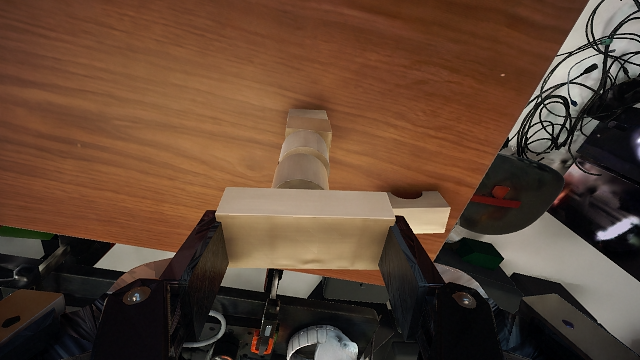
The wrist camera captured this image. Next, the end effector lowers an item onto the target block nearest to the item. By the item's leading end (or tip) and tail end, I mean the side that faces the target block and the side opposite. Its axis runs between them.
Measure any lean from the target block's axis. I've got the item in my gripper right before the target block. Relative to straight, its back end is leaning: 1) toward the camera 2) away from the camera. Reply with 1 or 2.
2
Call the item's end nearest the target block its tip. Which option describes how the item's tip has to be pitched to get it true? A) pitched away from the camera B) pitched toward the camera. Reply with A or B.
A
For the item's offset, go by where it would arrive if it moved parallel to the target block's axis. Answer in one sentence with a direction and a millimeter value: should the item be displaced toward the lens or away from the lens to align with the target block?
It should be displaced 4 mm away from the lens.
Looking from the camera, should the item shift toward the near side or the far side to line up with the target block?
Far side
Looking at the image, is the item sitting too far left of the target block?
No
